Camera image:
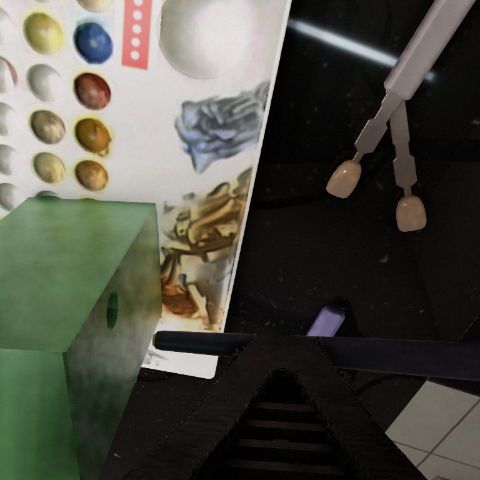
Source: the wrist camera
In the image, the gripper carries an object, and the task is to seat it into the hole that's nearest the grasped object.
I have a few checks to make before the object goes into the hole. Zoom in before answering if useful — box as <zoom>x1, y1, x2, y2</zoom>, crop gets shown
<zoom>90, 220, 270, 400</zoom>
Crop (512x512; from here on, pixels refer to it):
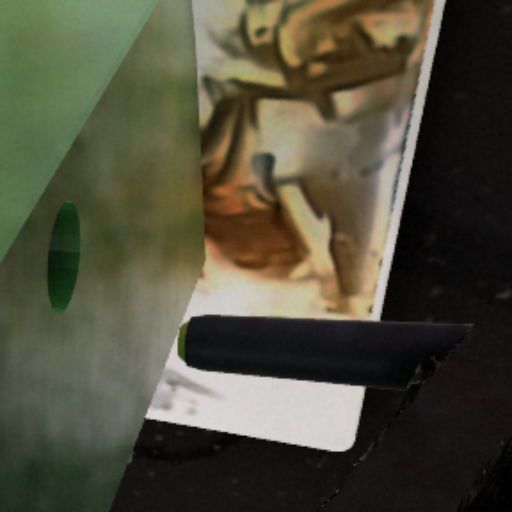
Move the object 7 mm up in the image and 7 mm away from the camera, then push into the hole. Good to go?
Not yet. That move goes the wrong way. Shift the object 7 mm up in the image and 7 mm toward the camera. Then slide it straight in.
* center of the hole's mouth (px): [64, 257]
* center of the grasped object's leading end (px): [181, 341]
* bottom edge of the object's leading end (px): [178, 367]
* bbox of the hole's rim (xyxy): [47, 201, 80, 313]
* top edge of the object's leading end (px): [183, 314]
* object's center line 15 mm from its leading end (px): [348, 352]
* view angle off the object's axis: 78°
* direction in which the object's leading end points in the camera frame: [-1.00, -0.05, 0.07]
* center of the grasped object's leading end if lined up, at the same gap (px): [169, 263]
